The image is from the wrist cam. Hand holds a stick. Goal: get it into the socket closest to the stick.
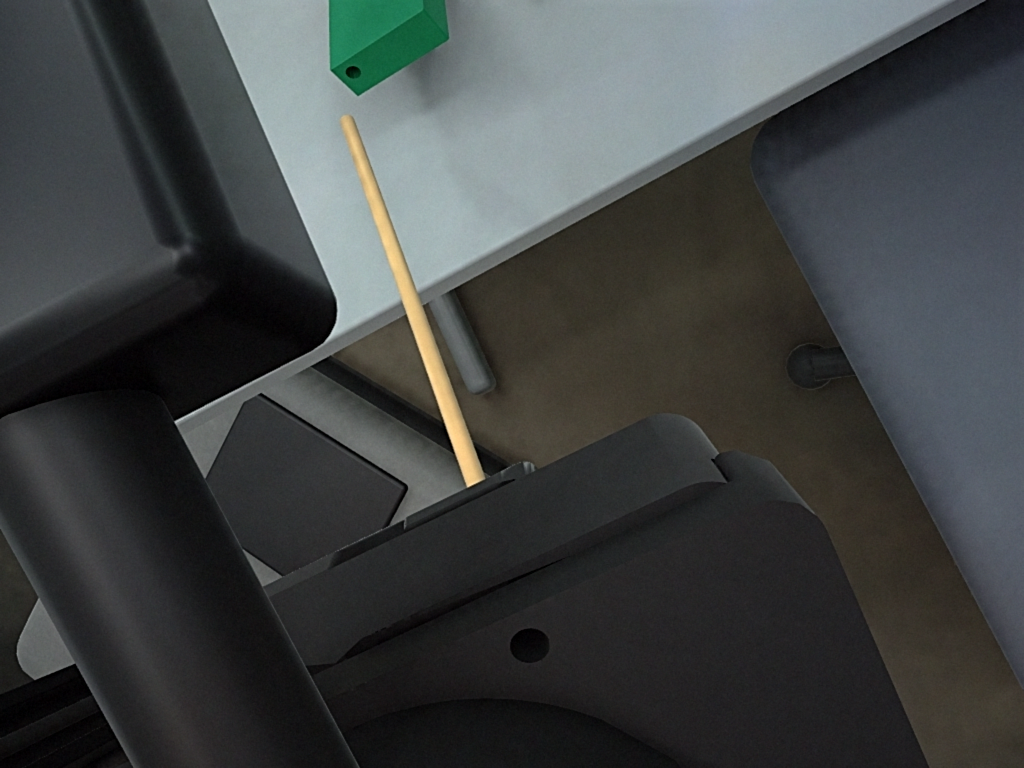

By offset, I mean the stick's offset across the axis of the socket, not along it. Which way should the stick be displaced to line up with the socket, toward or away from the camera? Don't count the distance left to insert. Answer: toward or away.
away
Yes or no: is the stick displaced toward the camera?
Yes
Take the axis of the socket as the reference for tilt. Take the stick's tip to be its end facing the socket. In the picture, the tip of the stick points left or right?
left
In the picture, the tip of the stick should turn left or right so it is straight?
right
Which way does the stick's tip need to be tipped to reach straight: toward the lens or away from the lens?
Toward the lens, by 7°.
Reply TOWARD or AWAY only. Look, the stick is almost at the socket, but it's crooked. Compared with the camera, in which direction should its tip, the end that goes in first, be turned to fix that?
TOWARD
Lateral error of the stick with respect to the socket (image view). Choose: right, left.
Left
